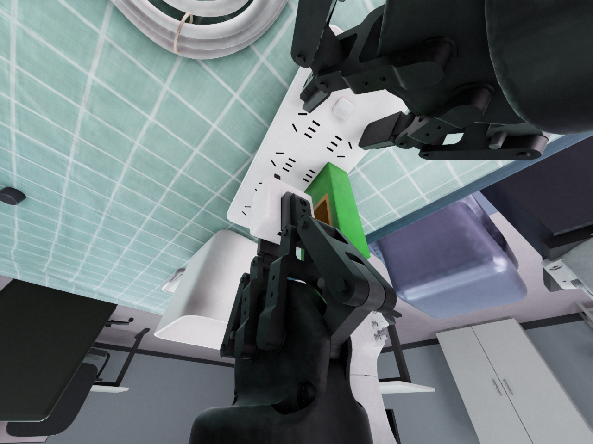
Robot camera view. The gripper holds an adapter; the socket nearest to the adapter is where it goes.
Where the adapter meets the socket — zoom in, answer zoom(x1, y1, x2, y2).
zoom(200, 140, 340, 280)
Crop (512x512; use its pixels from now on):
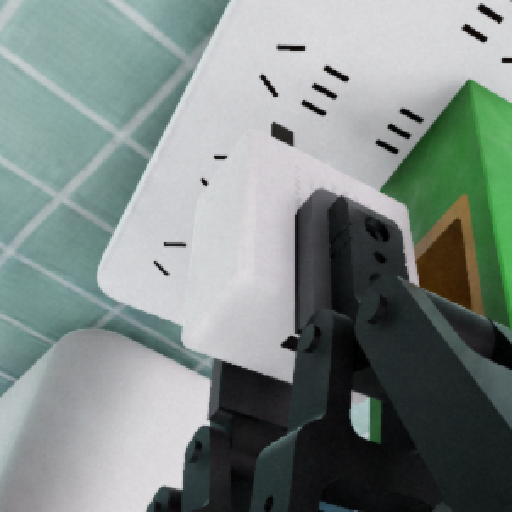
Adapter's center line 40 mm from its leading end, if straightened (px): x=240, y=240
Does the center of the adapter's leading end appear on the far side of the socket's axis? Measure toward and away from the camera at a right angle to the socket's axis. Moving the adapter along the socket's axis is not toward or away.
Yes
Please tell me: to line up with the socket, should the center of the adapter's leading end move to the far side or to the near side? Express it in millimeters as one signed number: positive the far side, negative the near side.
-17.7
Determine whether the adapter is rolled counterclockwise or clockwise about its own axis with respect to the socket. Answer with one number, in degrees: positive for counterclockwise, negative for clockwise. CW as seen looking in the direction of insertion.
0
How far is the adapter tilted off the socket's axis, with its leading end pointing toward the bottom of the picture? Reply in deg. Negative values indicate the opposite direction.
0
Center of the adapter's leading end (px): x=385, y=303
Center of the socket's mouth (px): x=430, y=323
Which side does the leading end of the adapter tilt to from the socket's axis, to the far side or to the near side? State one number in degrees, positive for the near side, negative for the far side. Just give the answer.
-7
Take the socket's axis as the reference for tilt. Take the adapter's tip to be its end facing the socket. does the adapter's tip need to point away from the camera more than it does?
no
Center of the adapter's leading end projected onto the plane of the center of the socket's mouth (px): x=400, y=309
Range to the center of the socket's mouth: 17.4 cm
